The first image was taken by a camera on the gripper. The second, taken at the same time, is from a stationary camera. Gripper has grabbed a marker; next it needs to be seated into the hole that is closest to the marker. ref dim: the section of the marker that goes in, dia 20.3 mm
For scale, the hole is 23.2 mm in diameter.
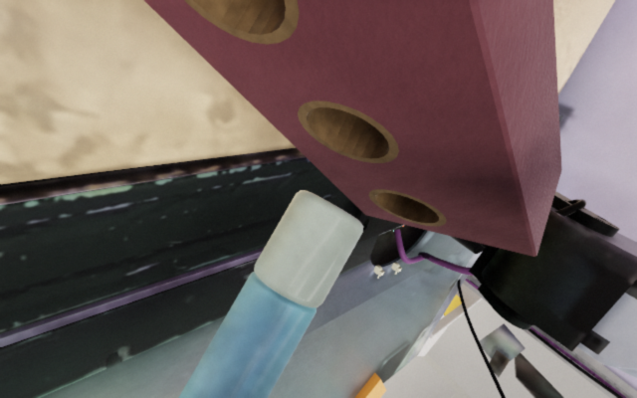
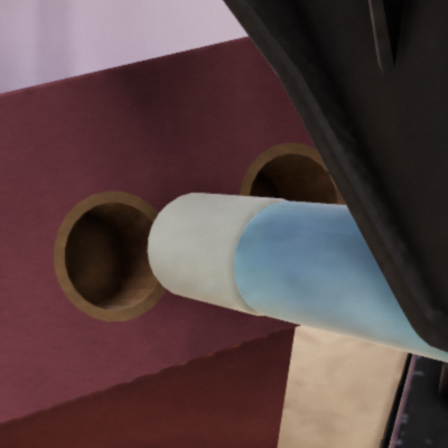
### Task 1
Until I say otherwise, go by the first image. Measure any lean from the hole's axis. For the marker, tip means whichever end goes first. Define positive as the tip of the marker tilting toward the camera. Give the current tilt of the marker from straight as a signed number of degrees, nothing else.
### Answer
10
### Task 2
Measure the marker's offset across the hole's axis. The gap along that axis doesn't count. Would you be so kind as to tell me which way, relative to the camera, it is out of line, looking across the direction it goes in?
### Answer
Away from the camera
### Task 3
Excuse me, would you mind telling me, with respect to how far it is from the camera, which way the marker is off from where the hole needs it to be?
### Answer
Too far from the camera
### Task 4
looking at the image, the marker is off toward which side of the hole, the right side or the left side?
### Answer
the right side
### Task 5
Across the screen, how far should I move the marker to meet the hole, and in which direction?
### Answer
4.4 mm to the left
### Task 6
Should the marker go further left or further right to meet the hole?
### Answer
left
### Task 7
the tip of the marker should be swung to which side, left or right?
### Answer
left
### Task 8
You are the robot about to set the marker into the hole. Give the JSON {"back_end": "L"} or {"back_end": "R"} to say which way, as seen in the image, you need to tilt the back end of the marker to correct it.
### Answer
{"back_end": "R"}
